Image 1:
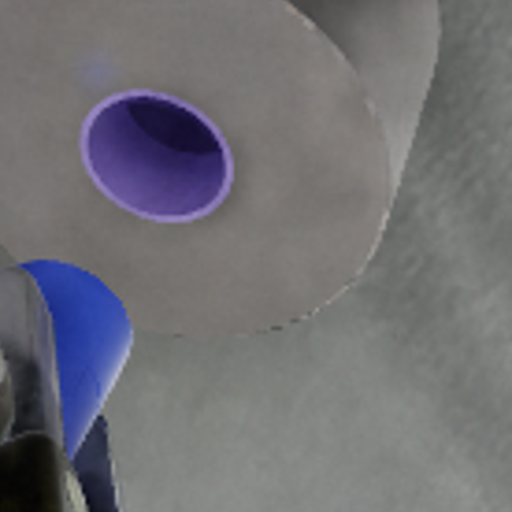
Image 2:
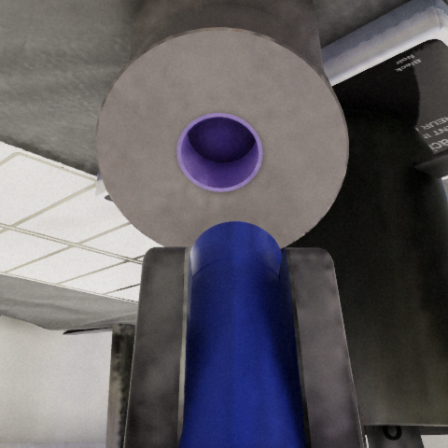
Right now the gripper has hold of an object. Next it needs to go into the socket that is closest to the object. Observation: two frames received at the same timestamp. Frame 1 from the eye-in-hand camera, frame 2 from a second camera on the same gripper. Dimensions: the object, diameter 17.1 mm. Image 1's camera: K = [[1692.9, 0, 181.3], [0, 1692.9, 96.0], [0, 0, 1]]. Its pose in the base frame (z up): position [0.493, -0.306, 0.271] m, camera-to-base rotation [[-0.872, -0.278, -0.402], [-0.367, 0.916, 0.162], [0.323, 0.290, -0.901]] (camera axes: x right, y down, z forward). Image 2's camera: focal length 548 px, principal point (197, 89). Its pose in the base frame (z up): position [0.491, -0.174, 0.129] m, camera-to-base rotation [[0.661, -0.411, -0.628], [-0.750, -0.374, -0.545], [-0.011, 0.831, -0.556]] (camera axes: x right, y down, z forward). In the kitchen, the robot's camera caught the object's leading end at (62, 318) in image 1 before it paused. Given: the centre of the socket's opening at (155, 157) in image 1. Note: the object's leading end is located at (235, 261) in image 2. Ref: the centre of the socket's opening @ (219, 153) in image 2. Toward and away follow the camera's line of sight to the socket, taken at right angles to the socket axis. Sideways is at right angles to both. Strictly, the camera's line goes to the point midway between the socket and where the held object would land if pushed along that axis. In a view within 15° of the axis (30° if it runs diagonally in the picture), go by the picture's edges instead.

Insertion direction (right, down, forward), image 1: [0.28, -0.54, 0.79]
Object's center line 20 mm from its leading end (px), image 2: (237, 341)
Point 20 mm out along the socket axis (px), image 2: (215, 191)
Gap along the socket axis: 40.4 mm
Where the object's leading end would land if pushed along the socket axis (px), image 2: (238, 165)
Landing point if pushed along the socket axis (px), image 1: (165, 124)
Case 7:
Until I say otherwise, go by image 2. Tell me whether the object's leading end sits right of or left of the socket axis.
Right
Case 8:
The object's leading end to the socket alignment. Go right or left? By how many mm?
5.1 mm left
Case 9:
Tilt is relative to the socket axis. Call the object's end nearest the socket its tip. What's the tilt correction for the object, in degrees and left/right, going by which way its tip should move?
2° right
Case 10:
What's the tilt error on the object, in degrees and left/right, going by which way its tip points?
2° left
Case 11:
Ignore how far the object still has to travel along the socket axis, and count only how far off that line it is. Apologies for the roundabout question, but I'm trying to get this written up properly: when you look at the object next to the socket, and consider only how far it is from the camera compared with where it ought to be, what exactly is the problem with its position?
It's too far from the camera
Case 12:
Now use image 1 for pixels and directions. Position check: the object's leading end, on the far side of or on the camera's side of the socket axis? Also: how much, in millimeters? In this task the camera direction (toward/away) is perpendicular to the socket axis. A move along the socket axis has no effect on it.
5.9 mm to the camera's side
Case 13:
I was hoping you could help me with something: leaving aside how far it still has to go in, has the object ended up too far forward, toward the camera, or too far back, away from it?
forward
